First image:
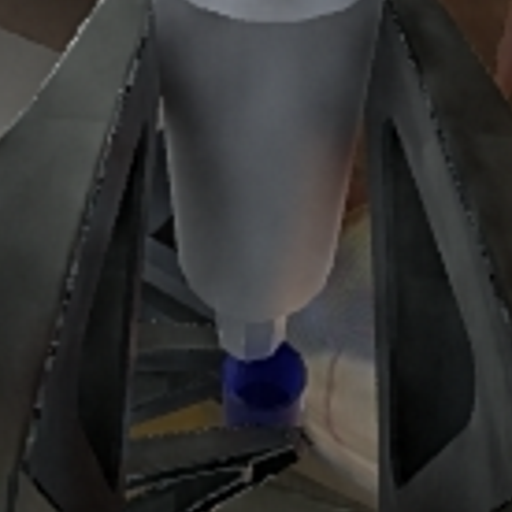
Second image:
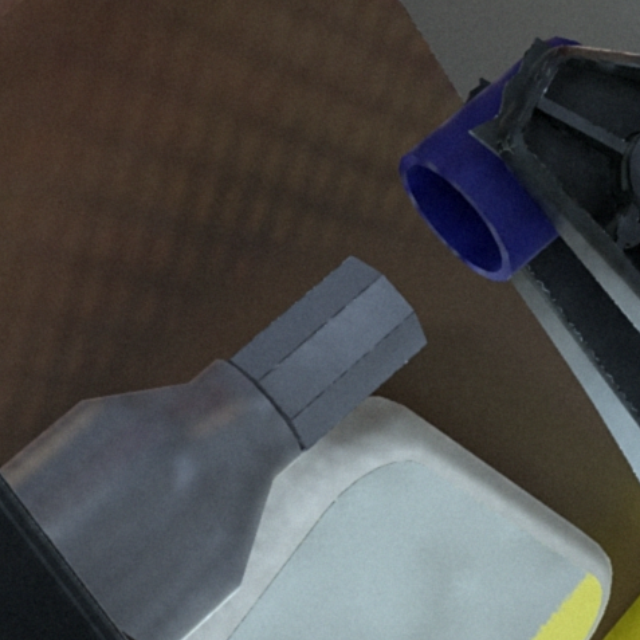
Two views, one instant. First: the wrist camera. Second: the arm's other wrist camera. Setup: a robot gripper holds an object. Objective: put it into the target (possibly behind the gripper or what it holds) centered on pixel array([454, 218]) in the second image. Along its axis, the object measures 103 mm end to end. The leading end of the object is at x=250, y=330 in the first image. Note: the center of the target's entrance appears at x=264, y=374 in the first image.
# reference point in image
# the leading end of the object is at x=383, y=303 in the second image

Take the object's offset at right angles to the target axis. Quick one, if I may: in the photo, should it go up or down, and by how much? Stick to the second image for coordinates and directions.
Up, 2.2 mm
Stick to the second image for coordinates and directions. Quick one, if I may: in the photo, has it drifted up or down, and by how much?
Down, 2.2 mm
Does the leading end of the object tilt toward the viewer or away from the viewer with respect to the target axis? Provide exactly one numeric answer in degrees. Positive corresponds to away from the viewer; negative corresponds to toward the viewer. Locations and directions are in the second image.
4.5
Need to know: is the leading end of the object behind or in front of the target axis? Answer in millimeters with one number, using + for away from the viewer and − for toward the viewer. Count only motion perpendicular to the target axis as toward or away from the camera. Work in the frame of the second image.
4.9
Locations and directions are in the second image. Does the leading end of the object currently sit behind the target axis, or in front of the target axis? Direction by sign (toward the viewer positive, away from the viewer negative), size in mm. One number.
-4.9
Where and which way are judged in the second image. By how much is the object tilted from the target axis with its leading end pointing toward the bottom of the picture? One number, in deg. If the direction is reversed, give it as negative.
-1.2
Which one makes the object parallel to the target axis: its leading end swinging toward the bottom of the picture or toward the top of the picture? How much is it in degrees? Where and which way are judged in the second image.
down, 1.2°
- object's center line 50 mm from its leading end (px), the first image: x=255, y=193
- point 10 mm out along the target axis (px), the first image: x=266, y=352
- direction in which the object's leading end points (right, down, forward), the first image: [-0.03, 0.53, 0.85]
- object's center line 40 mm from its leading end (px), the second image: x=110, y=542
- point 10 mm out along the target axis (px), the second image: x=387, y=274
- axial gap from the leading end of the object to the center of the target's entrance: 11.2 mm
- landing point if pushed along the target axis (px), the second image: x=456, y=242
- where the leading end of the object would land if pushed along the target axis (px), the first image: x=249, y=355
